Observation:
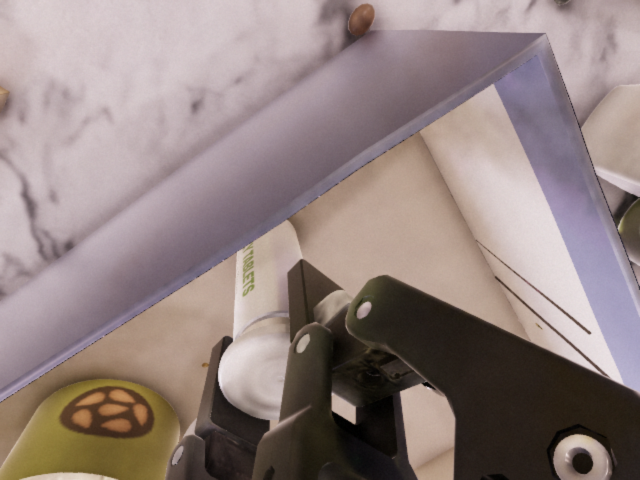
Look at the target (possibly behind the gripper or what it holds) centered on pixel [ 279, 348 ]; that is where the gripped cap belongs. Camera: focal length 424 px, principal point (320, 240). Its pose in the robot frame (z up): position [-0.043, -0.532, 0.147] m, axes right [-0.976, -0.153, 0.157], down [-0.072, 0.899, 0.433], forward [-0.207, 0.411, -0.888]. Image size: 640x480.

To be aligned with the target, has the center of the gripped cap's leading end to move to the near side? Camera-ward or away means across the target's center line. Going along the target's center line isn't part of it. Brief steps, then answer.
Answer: Leading end at (280, 352), target at (279, 348)
Gap along the axis ≈ 6.4 mm
Pushed straight in, it lands at (278, 339)
Its miss has a component of 8.6 px to the near side
Scale that way ≈ 2.44 px/mm
Offset = 8.6 / 2.44 = 3.5 mm
=> No

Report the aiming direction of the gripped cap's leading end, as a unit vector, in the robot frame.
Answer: [-0.06, -0.03, -1.00]

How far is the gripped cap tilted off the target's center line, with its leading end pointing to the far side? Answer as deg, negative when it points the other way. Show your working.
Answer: If it were straight, the gripped cap would be seen about 41° from end-on
It's seen about 42° from end-on
Its back end leans 42 - 41 = 1° to the far side, so its leading end points to the near side
=> -1

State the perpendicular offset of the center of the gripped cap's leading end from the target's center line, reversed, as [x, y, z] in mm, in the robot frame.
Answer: [-0.6, 3.5, 0.0]

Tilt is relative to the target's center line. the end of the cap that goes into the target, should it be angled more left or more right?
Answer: left

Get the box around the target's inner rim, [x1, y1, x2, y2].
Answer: [236, 313, 321, 380]

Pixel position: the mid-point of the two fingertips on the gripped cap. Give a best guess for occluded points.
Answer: (279, 317)

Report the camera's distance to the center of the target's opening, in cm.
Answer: 14.3 cm

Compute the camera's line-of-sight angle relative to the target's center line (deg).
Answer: 40
